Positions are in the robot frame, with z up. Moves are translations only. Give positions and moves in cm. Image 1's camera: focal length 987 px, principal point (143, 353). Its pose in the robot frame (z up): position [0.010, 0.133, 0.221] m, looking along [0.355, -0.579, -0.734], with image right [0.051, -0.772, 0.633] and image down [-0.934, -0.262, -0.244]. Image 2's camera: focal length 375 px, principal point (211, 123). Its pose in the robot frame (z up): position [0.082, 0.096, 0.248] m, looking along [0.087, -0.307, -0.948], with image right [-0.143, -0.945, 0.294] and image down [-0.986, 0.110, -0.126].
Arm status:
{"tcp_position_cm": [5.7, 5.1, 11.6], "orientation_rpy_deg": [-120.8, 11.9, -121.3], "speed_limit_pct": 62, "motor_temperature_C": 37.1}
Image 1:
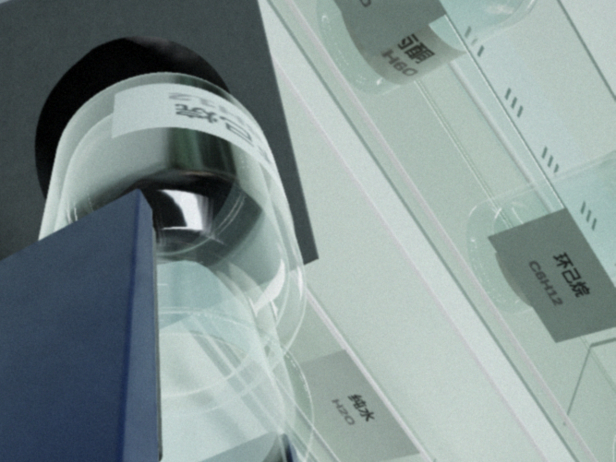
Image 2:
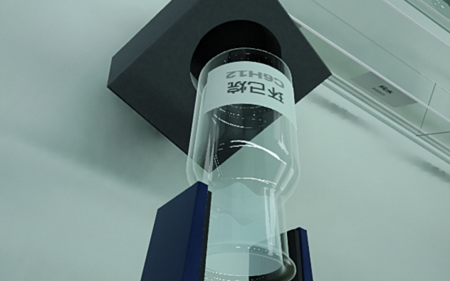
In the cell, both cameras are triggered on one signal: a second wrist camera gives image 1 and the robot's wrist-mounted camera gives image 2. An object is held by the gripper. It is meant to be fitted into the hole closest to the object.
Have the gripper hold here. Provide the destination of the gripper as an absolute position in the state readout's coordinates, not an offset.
[5.7, 5.1, 11.6]
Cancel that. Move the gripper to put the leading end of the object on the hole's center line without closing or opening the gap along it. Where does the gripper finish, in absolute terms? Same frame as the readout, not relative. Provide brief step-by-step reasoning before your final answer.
Now at [5.7, 5.1, 11.6]
Move by [0.3, 0.1, 0.2]
x: 5.7 + 0.3 = 6.0
y: 5.1 + 0.1 = 5.2
z: 11.6 + 0.2 = 11.8
=> [6.0, 5.2, 11.8]
